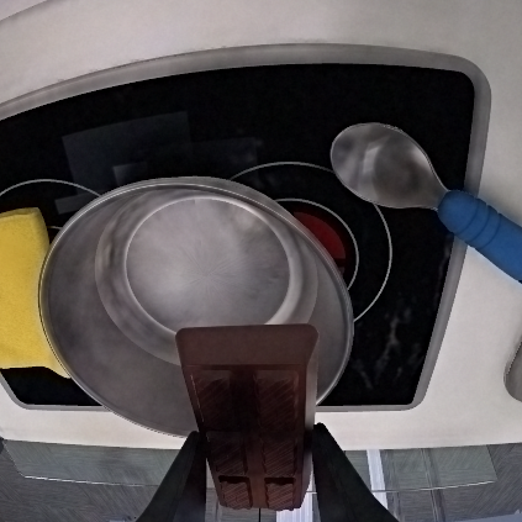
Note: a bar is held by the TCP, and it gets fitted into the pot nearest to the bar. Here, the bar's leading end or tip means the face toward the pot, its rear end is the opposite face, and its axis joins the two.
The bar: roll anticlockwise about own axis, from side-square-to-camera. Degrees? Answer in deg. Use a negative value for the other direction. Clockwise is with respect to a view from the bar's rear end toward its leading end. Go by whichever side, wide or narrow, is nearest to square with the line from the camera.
7

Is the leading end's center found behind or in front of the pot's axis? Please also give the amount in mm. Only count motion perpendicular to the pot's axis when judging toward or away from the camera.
in front, 3.9 mm

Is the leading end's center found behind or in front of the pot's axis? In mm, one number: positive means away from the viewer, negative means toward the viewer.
-3.9

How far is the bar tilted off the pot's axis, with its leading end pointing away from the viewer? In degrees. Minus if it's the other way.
1

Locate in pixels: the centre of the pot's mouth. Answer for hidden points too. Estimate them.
(188, 342)

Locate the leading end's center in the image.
(255, 421)

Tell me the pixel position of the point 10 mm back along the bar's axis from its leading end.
(253, 448)

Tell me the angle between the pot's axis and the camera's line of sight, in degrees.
42°

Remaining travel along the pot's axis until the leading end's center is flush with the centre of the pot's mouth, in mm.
34.4 mm

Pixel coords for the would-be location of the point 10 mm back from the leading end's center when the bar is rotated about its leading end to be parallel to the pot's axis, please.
(254, 449)

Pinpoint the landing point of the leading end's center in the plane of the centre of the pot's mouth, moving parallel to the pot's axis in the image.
(260, 345)
